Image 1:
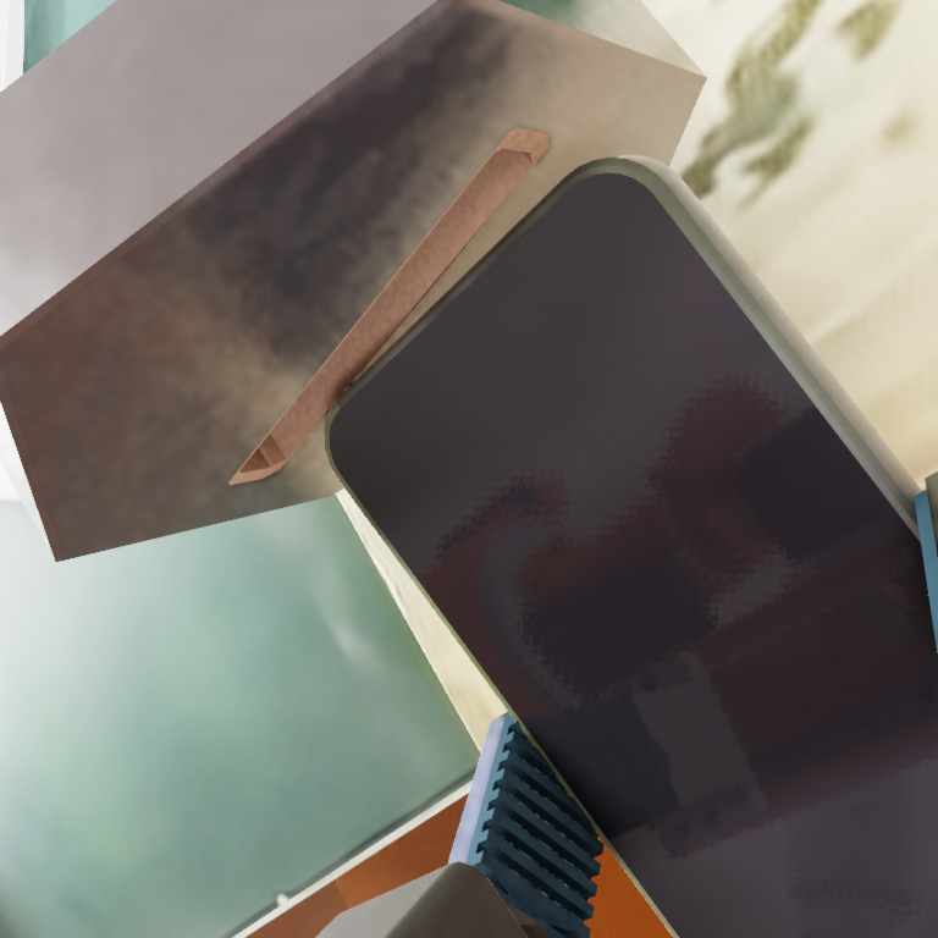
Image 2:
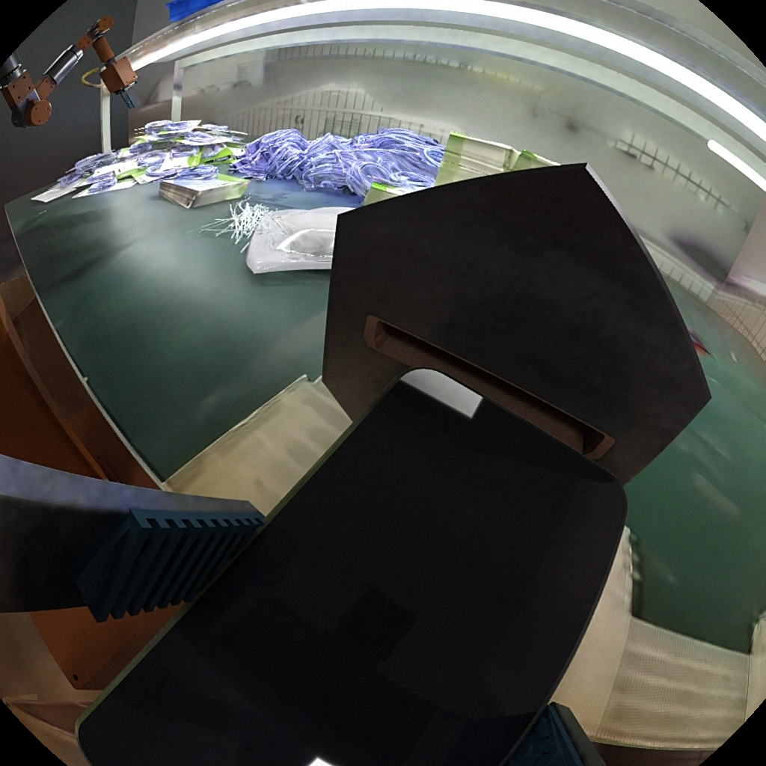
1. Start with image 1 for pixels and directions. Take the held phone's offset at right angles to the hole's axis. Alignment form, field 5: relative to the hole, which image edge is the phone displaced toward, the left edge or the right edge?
Right edge
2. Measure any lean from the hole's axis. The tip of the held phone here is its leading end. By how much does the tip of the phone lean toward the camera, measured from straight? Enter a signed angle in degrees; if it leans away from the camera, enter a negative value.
12.1°
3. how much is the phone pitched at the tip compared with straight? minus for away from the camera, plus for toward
+12.1°
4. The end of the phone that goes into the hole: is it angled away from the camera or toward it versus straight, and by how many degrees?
Toward the camera, 12.1°
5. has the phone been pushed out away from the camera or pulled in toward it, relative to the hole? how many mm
pulled in toward the camera, 6 mm
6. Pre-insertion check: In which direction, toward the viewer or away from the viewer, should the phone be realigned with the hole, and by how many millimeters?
Away from the viewer, 6 mm
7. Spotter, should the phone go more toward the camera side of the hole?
No
